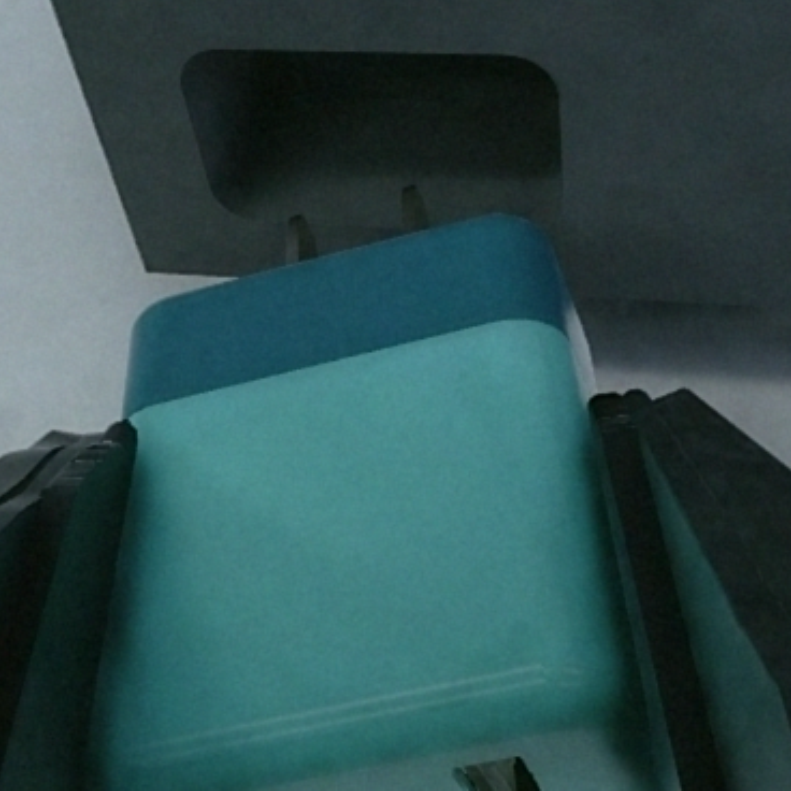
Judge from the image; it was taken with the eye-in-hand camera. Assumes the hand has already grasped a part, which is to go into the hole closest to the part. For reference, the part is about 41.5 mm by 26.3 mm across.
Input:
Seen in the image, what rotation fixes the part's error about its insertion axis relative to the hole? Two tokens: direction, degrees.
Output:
clockwise 11
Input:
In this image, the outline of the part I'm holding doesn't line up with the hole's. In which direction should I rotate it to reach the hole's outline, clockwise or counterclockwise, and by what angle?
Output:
Clockwise, 11°.
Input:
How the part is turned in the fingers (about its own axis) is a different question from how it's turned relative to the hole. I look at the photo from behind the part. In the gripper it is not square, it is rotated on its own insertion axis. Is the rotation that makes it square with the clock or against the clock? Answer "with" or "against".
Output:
with
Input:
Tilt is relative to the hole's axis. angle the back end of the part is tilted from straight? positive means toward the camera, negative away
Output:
+3°
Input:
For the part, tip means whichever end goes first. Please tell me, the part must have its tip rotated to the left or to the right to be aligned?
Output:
To the right.
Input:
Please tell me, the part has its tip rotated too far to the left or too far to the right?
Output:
Too far to the left.
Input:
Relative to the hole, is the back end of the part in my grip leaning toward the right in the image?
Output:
Yes
